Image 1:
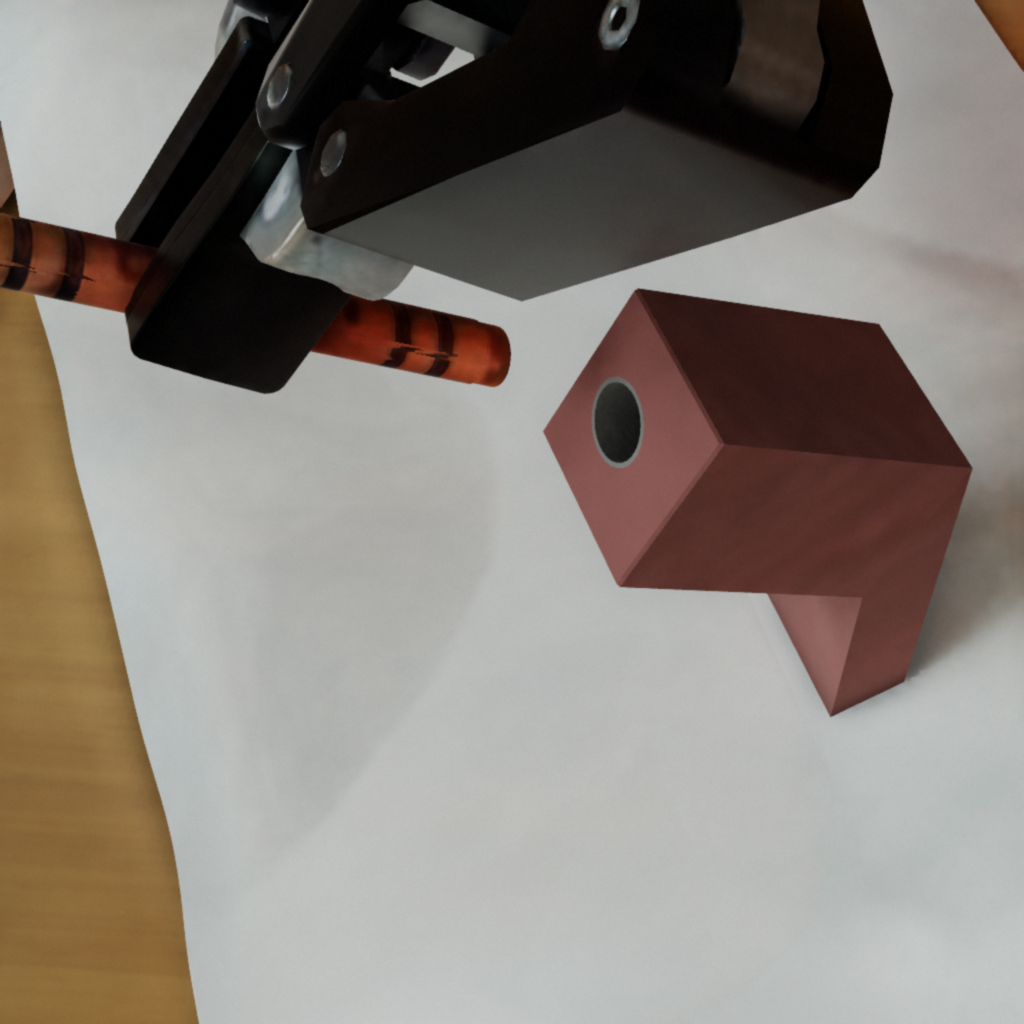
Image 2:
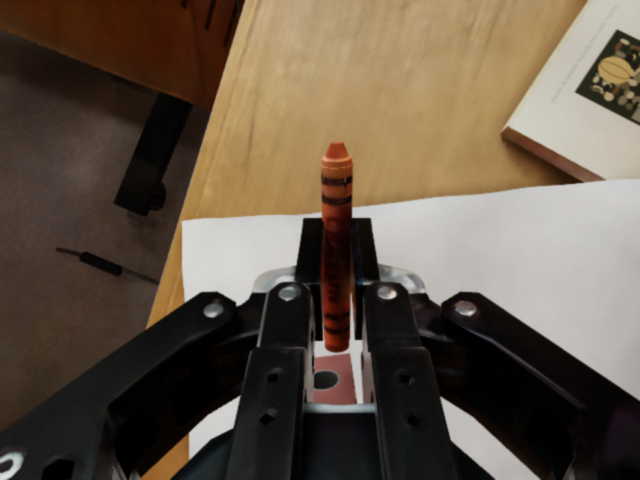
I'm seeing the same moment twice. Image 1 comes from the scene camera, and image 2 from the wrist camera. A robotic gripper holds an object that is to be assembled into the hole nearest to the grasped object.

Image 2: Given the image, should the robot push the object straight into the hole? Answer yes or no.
No. Swing the object's back end 7° left, pivoting on its leading end. Move the object 8 mm left and 3 mm away from the camera. Then guide it straight in.
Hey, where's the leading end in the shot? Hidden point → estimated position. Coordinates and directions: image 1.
[498, 357]
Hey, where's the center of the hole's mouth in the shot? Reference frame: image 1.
[617, 422]
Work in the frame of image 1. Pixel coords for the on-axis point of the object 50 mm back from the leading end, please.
[157, 284]
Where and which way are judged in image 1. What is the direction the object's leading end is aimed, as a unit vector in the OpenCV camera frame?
[0.86, 0.15, 0.48]
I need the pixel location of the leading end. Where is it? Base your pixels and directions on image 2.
[337, 346]
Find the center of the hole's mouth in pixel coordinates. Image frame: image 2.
[323, 380]
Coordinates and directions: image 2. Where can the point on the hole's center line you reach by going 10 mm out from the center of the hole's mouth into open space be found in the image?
[320, 361]
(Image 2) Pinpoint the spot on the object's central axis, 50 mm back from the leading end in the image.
[336, 231]
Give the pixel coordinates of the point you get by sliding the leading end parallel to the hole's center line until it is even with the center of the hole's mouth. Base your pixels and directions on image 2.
[342, 382]
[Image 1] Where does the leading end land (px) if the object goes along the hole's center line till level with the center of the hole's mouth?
[606, 370]
